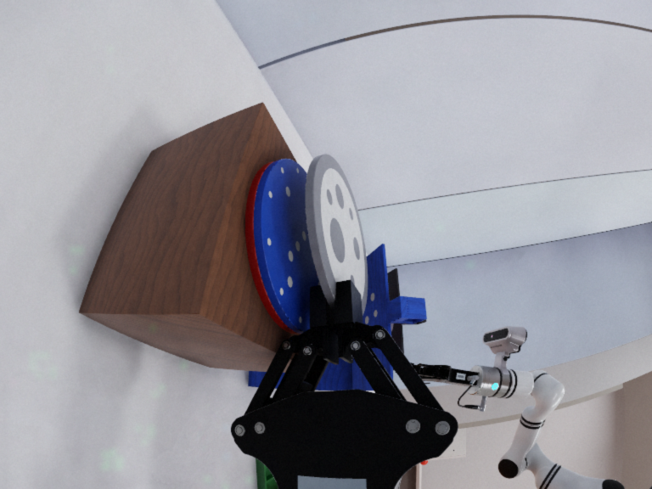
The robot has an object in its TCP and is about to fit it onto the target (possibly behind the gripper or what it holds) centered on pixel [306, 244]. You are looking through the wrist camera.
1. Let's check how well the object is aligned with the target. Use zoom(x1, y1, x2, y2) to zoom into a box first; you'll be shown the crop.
zoom(170, 110, 460, 400)
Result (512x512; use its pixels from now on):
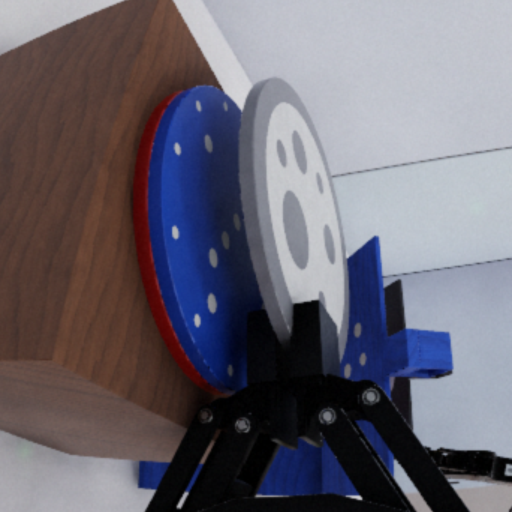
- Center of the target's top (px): (241, 237)
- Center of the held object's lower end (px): (300, 226)
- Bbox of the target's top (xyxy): [162, 86, 288, 395]
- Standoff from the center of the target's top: 15.5 mm
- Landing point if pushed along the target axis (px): (253, 233)
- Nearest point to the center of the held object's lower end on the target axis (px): (290, 230)

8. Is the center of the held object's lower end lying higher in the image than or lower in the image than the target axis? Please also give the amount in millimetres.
Higher, 0.6 mm

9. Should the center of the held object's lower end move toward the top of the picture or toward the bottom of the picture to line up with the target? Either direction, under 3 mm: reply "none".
none

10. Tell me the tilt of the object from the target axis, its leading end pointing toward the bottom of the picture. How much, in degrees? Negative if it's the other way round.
1

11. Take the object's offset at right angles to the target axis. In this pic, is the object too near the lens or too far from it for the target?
Too far

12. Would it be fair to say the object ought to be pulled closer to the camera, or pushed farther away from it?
pulled

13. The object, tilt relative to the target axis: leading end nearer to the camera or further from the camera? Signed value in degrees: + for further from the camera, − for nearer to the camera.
1
